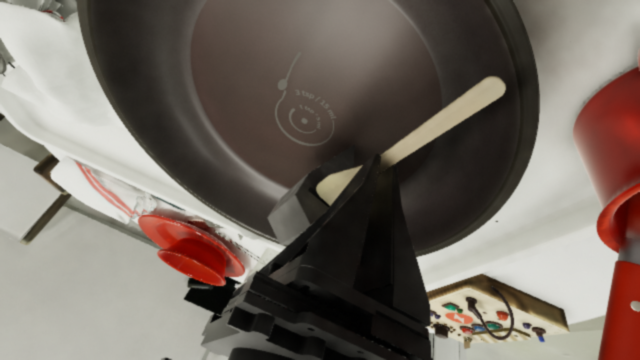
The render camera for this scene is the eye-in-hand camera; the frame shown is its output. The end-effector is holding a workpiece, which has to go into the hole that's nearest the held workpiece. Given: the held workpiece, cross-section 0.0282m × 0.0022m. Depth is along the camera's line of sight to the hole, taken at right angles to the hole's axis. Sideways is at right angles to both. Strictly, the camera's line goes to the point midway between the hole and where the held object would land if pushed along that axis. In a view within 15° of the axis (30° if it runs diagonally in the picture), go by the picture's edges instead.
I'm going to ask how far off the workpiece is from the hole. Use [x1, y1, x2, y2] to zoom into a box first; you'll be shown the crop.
[270, 90, 450, 270]
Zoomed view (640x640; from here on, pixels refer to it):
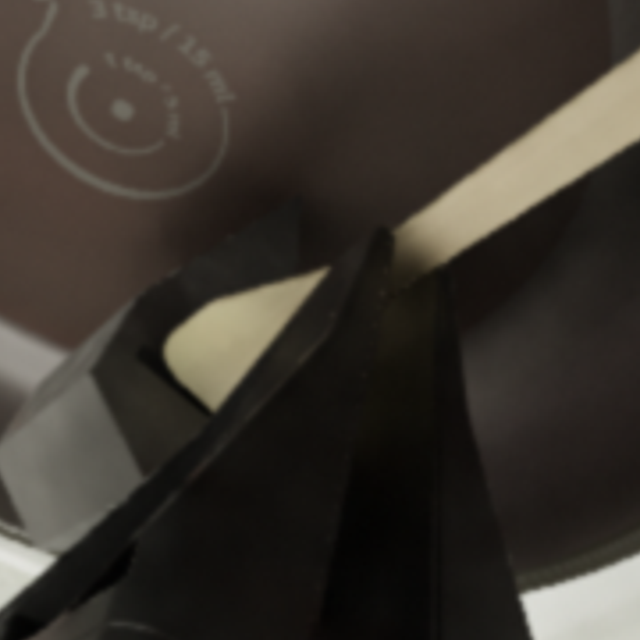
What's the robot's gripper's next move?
Twist the workpiece 4.5° counterclockwise, as seen from its rear end. Then guide it straight in.
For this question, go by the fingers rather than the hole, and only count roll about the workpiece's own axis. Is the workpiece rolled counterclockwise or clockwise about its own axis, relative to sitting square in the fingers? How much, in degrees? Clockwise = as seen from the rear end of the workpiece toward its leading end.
Clockwise, 12.2°
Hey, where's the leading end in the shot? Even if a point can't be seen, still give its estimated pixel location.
[199, 395]
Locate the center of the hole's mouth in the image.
[194, 394]
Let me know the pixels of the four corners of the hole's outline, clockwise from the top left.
[143, 342], [251, 430], [244, 446], [134, 357]
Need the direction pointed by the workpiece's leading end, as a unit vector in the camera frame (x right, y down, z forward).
[-0.52, 0.43, 0.74]
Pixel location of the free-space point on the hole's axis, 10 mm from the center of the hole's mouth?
[220, 377]
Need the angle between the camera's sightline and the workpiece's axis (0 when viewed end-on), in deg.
40.6°
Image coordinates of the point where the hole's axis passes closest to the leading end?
[196, 393]
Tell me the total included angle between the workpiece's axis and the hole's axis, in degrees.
0.5°
